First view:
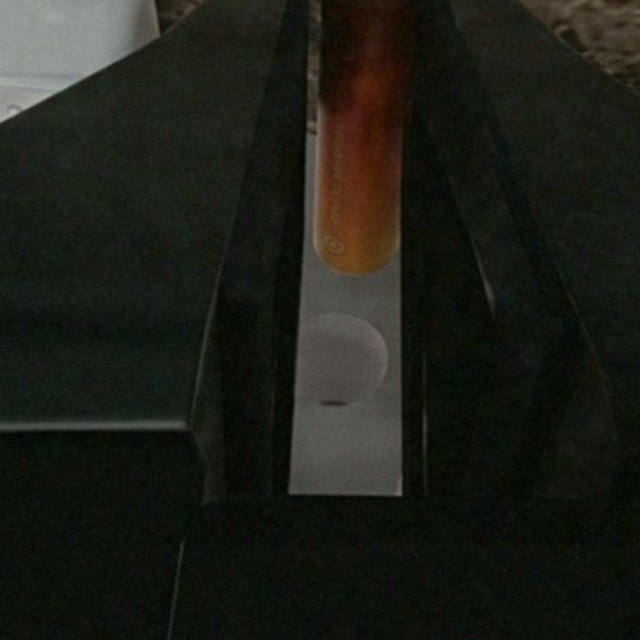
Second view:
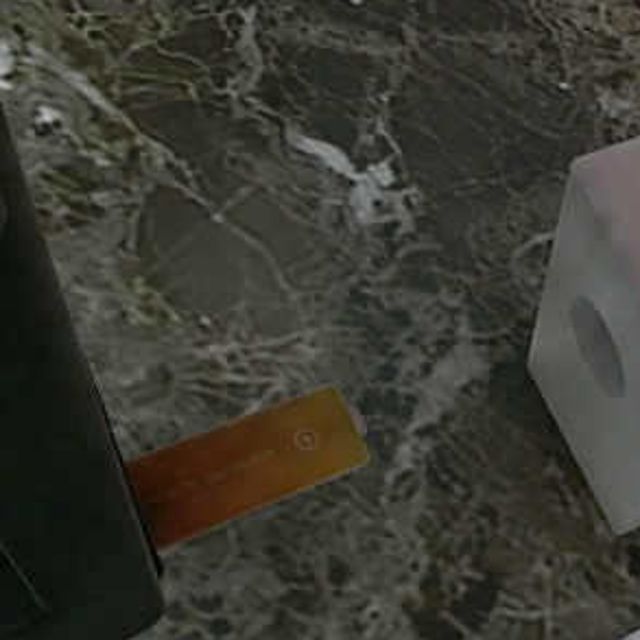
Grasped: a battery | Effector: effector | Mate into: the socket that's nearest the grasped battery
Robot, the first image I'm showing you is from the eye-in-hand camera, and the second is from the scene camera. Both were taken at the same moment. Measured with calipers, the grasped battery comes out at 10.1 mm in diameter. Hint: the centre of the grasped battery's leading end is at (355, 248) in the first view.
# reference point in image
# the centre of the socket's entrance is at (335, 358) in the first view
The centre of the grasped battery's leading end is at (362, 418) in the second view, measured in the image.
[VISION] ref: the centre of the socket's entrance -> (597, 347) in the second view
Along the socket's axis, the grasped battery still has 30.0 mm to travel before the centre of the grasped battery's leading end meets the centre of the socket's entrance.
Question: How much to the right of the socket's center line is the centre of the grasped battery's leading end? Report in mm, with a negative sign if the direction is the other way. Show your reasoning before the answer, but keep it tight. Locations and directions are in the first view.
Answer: Leading end at (355, 248), socket at (335, 358)
Gap along the axis ≈ 30.0 mm
Pushed straight in, it lands at (348, 374)
Its miss has a component of 13.5 px right
Scale that way ≈ 7.21 px/mm
Offset = 13.5 / 7.21 = 1.9 mm
Final answer: 1.9

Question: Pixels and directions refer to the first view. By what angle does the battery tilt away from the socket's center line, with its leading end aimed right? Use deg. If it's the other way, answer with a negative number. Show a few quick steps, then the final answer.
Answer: Leading end at (355, 248)
30 mm back along its center line: (369, 72)
If it were straight, that would be at (366, 73)
The difference has a component of 3.1 px right
At about 10.02 px/mm, that's 3.1 / 10.02 = 0.3 mm
Its tail end leans asin(0.3 / 30) = 1° that way, so its leading end points left
Final answer: -1

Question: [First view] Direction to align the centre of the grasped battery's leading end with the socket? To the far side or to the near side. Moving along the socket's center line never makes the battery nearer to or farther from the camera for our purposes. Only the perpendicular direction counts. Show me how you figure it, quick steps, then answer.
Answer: The first view: leading end at (355, 248), socket at (335, 358)
The second view: leading end at (362, 418), socket at (597, 347)
Let g be the gap along the axis, d the offset away from the first view's camera, and s the offset to the right in the first view
s ≈ 1.9 mm
In the first view it looks 12.9 mm out along the axis: 0.5 g + 0.87 d - 0.01 s = 12.9
In the second view it looks 28.3 mm out along the axis: 0.95 g + 0.25 d + 0.16 s = 28.3
Solving: g = 30.1 mm, d = -2.5 mm
Final answer: far side
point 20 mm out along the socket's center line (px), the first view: (339, 277)
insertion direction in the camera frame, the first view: [-0.09, 0.67, 0.73]
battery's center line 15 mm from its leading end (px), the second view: (231, 470)
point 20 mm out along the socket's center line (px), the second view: (451, 408)
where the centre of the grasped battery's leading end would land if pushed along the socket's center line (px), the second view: (590, 325)

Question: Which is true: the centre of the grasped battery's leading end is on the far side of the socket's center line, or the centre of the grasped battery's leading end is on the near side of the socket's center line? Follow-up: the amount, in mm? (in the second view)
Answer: 1.0 mm to the near side
